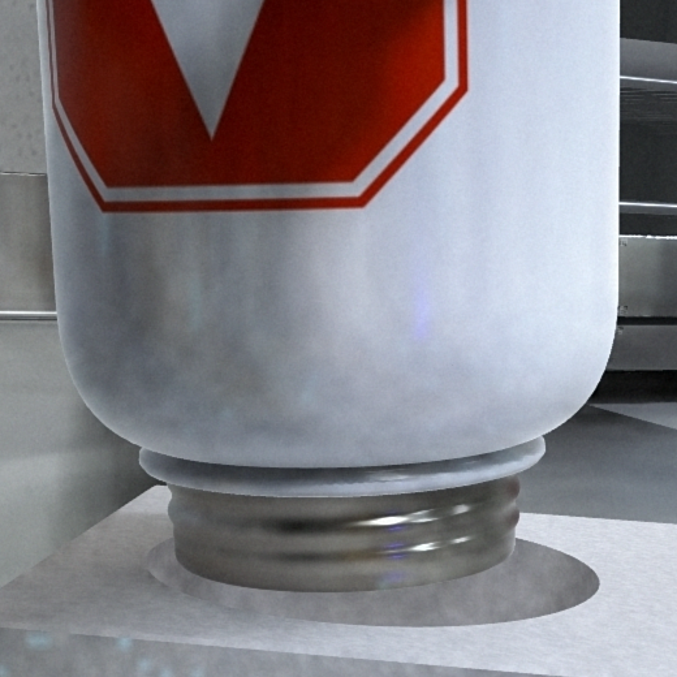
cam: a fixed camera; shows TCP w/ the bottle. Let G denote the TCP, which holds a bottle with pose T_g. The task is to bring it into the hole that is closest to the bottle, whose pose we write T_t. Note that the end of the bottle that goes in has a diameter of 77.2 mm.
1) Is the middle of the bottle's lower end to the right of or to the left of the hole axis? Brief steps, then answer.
Leading end at (345, 549), hole at (372, 564)
Gap along the axis ≈ 3.7 mm
Pushed straight in, it lands at (344, 571)
Its miss has a component of 28.0 px left
Scale that way ≈ 5.85 px/mm
Offset = 28.0 / 5.85 = 4.8 mm
Answer: left
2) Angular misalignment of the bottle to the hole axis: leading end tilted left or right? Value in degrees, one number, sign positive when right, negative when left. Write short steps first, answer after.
Leading end at (345, 549)
50 mm back along its center line: (336, 250)
If it were straight, that would be at (359, 250)
The difference has a component of 23.1 px left
At about 6.15 px/mm, that's 23.1 / 6.15 = 3.8 mm
Its back end leans asin(3.8 / 50) = 4° that way, so its leading end points right
Answer: +4
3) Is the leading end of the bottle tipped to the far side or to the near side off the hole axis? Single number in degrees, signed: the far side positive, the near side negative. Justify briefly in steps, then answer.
If it were straight, the bottle would be seen about 77° from end-on
It's seen about 77° from end-on
Its back end leans 77 - 77 = 0°
Answer: 0
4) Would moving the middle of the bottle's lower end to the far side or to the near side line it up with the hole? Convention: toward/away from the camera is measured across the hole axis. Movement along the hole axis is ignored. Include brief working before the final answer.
Leading end at (345, 549), hole at (372, 564)
Gap along the axis ≈ 3.7 mm
Pushed straight in, it lands at (344, 571)
Its miss has a component of 7.6 px to the near side
Scale that way ≈ 1.38 px/mm
Offset = 7.6 / 1.38 = 5.5 mm
Answer: far side
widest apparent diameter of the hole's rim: 455 px
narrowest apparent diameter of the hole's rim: 106 px
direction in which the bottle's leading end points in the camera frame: [0.03, 0.98, 0.20]
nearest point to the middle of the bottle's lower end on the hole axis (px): (373, 544)
